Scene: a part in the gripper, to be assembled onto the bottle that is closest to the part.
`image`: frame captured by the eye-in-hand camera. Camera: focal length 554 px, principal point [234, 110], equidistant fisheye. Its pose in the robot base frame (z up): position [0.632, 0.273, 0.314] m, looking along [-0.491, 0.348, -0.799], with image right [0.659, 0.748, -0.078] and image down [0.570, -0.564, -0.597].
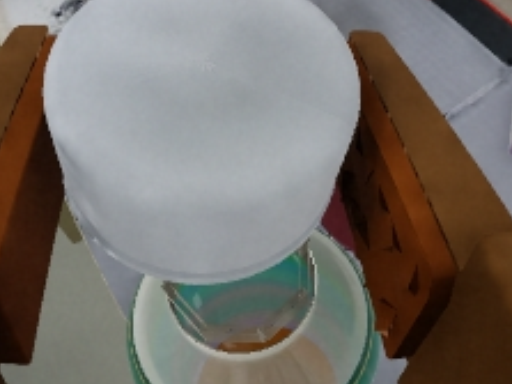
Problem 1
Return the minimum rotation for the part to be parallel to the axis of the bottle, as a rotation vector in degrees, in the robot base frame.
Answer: [6, -6, 0]

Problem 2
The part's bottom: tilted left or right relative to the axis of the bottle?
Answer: left

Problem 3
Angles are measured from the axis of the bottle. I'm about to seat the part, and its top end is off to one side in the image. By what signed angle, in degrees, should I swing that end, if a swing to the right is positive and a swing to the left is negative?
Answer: -8°

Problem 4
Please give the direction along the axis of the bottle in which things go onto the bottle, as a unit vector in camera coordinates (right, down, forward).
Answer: [0.08, 0.60, 0.80]

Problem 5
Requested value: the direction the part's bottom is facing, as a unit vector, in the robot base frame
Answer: [-0.10, -0.11, -0.99]

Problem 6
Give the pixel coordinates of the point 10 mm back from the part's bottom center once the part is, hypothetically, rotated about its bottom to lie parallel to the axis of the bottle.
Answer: [185, 101]

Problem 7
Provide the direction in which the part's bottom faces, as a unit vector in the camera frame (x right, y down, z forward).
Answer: [-0.07, 0.59, 0.80]

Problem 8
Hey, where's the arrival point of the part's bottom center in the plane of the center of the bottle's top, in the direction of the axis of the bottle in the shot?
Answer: [225, 259]

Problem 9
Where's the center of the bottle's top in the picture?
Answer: [235, 262]

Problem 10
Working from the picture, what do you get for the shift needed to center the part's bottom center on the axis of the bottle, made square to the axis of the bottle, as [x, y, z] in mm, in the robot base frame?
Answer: [1.5, 0.9, 0.0]

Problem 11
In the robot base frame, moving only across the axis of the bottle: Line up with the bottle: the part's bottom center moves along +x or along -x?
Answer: +x

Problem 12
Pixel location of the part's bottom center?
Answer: [199, 156]

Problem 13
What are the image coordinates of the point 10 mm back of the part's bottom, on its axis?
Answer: [201, 102]

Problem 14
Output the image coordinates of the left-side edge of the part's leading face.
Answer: [64, 175]

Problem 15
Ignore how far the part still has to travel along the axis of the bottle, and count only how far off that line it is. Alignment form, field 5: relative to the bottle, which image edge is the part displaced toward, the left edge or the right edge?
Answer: Left edge

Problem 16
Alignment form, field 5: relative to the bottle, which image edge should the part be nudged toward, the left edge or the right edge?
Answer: Right edge
